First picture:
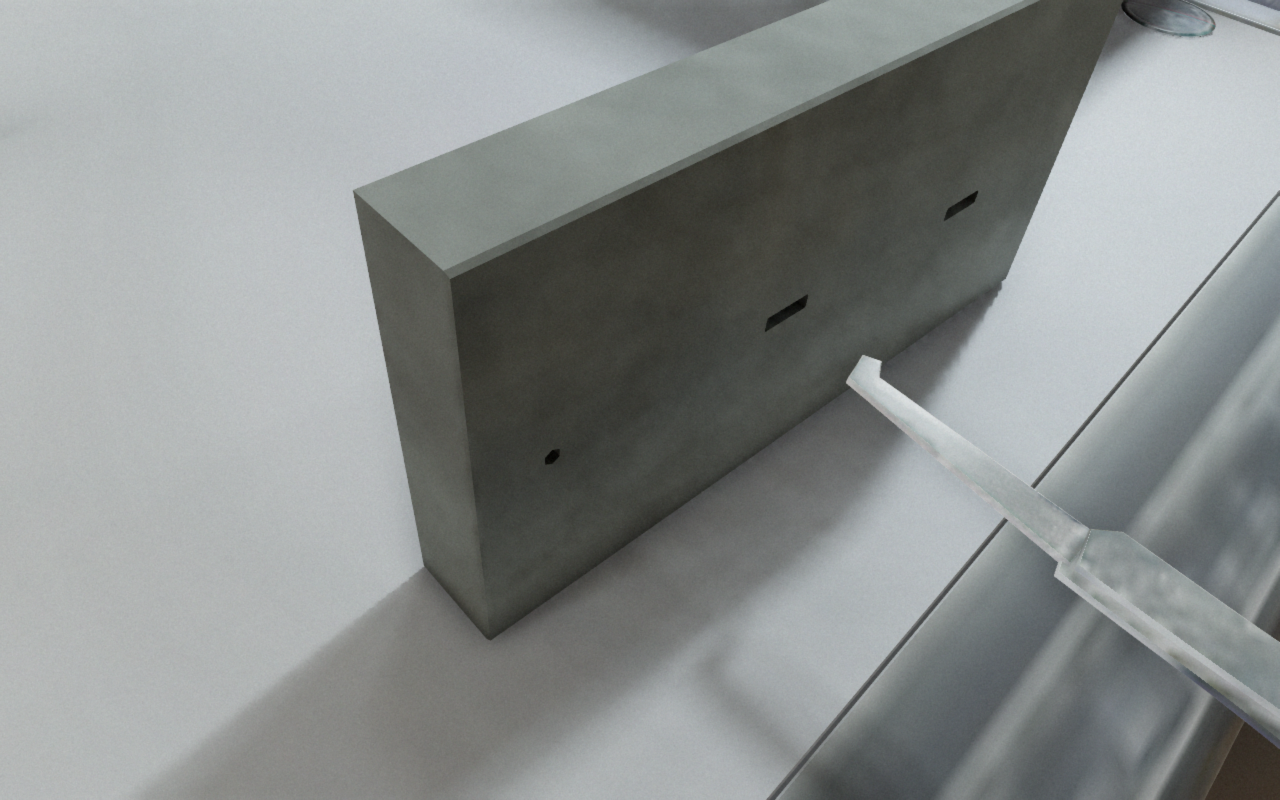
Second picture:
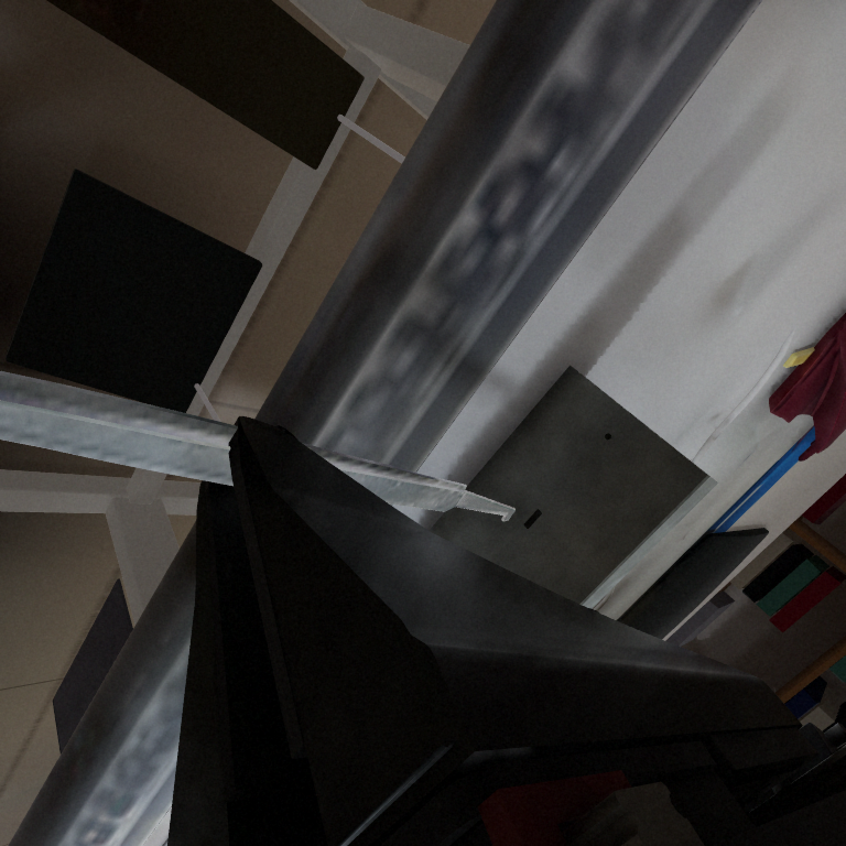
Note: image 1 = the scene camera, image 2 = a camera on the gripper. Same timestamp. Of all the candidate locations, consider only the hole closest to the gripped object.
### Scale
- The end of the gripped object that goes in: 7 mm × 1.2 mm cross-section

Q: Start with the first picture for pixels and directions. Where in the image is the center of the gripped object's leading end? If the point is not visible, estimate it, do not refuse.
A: (851, 364)

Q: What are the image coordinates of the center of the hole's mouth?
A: (786, 312)

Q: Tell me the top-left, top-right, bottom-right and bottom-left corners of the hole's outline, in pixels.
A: (767, 318), (808, 293), (805, 307), (764, 332)

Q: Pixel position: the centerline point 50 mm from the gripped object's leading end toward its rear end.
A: (1200, 620)

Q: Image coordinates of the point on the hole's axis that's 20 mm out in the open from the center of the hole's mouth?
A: (903, 396)

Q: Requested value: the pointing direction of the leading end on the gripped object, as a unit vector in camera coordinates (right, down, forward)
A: [-0.68, -0.59, 0.44]

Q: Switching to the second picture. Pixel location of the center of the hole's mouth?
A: (532, 519)

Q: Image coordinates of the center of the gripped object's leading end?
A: (511, 514)

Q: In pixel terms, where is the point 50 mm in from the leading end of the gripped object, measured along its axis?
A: (423, 497)

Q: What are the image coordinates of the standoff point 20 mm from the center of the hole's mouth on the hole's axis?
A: (507, 514)

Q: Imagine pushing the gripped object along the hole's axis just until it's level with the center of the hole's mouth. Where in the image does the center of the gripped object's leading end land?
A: (525, 517)

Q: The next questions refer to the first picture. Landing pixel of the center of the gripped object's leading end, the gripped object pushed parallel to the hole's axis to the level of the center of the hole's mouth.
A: (792, 321)

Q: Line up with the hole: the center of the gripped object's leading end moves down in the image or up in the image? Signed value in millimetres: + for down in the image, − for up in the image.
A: -1

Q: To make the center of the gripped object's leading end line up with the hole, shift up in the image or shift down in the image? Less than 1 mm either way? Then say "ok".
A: ok

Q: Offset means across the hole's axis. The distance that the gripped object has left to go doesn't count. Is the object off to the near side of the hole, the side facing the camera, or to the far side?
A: far

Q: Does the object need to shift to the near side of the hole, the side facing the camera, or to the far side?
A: near

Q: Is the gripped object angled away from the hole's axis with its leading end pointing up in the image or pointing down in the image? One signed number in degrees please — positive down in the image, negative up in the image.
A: -1

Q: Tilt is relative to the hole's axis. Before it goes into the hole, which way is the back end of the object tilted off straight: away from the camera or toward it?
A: The back end is tilted 3° away from the camera.

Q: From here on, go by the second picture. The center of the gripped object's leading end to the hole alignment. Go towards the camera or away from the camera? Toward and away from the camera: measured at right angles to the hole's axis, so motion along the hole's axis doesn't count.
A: Towards

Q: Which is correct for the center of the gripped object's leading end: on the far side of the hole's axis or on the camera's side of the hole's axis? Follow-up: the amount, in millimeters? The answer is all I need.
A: Far side, 3 mm

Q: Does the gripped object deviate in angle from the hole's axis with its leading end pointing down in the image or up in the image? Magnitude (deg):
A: 0 deg
